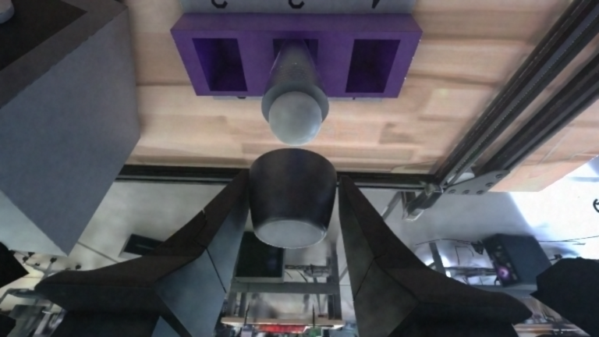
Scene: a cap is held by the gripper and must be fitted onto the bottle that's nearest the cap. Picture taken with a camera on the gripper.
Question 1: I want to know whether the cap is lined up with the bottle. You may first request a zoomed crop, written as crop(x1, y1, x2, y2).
crop(220, 90, 400, 270)
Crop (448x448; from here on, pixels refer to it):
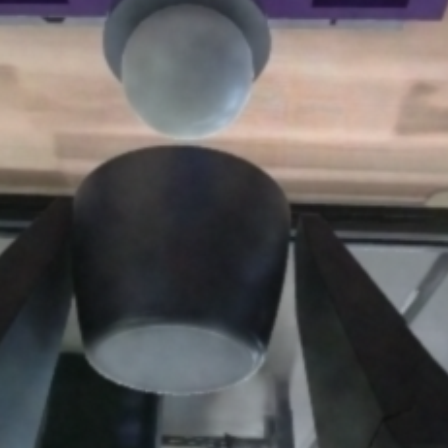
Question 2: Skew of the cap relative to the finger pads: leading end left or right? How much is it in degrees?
0°
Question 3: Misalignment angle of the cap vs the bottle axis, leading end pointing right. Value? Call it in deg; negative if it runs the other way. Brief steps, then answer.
Leading end at [181, 220]
30 mm back along its center line: [173, 356]
If it were straight, that would be at [175, 359]
The difference has a component of 2.0 px left
At about 5.67 px/mm, that's 2.0 / 5.67 = 0.4 mm
Its back end leans asin(0.4 / 30) = 1° that way, so its leading end points right
Final answer: 1
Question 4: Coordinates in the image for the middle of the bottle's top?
[185, 120]
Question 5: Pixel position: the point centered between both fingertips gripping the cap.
[181, 228]
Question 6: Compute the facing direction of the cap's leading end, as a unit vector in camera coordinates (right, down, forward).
[0.03, -0.76, 0.65]
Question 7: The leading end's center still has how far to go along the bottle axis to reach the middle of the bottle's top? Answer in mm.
29.1 mm
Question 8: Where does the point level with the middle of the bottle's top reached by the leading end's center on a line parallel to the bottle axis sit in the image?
[186, 121]
